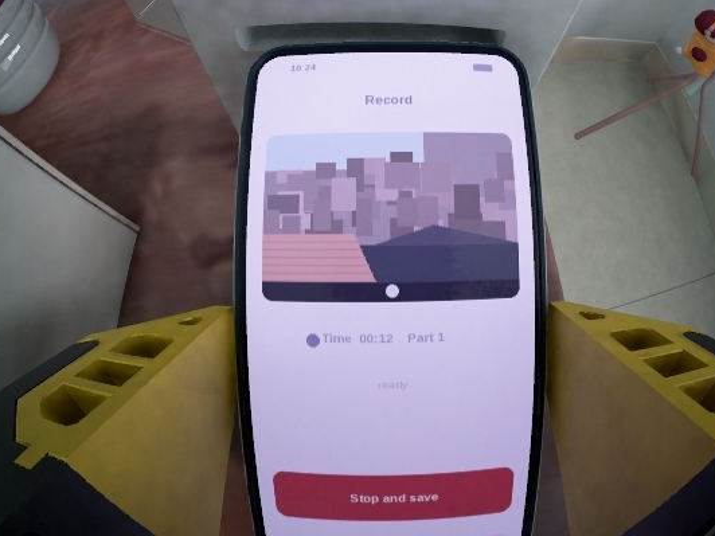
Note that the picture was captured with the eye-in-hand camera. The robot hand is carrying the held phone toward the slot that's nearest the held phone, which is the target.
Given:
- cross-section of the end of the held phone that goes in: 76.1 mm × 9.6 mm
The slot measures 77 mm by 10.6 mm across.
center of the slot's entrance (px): [369, 35]
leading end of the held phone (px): [388, 45]
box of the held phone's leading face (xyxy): [268, 41, 508, 58]
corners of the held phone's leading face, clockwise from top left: [268, 42], [508, 41], [499, 57], [276, 58]
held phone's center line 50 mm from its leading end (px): [390, 229]
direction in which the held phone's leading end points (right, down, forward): [-0.01, -0.99, 0.15]
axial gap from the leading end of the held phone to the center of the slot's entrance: 4.4 mm
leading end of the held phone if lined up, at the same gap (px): [369, 46]
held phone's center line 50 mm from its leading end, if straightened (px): [388, 219]
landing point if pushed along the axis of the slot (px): [388, 34]

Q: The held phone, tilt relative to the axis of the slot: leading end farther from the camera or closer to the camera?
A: closer

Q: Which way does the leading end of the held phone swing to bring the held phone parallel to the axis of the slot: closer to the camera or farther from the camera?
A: farther

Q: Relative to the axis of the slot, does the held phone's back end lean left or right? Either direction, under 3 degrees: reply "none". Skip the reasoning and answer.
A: none

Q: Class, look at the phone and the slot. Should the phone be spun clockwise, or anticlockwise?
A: clockwise
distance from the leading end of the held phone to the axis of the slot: 5.3 mm
